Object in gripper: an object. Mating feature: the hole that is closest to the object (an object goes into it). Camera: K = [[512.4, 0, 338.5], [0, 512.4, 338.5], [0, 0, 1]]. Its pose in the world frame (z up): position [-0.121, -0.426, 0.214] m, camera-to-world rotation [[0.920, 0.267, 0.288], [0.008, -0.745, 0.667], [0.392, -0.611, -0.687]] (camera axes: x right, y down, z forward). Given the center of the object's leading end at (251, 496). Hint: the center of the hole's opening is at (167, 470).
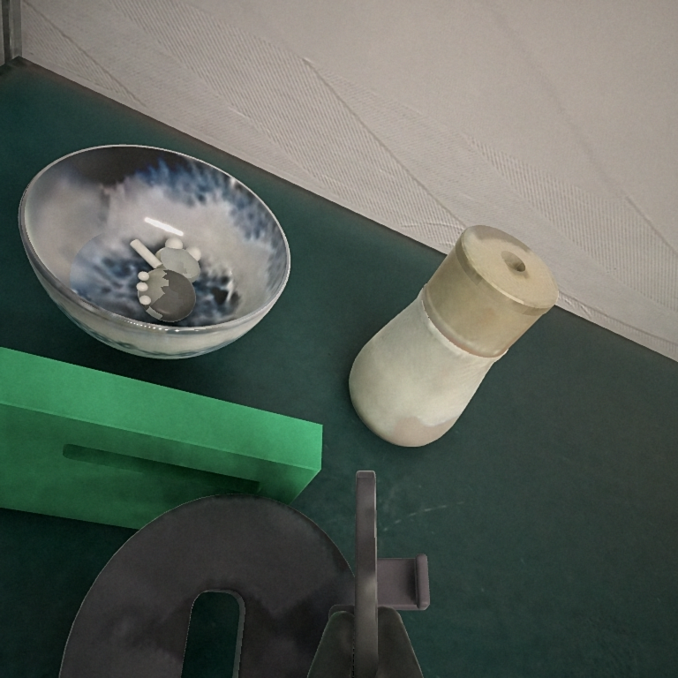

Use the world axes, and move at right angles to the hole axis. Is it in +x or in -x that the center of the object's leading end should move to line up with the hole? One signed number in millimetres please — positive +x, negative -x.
-27.7

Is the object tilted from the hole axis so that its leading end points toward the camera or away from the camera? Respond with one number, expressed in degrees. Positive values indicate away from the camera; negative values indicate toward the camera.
-9

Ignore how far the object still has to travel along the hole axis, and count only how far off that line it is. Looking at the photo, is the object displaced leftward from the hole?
No

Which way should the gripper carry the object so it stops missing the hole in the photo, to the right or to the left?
It should carry it to the left.

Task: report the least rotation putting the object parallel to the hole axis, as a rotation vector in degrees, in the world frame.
[-8, 0, -3]

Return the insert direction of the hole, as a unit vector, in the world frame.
[0.00, 1.00, 0.00]

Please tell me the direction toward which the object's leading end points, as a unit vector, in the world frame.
[-0.05, 0.99, 0.14]

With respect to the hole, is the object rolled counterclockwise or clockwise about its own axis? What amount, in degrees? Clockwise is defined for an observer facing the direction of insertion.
1° clockwise

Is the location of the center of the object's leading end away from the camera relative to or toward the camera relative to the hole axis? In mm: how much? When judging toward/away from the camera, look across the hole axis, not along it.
2.6 mm away

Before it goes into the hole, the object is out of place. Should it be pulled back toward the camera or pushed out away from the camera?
Pulled back
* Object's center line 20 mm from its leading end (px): (243, 561)
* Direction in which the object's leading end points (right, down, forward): [0.02, -0.84, 0.55]
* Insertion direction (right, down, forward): [0.01, -0.74, 0.67]
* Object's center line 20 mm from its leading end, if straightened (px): (243, 559)
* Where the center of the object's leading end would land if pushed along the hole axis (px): (252, 485)
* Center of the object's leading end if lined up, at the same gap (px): (164, 482)
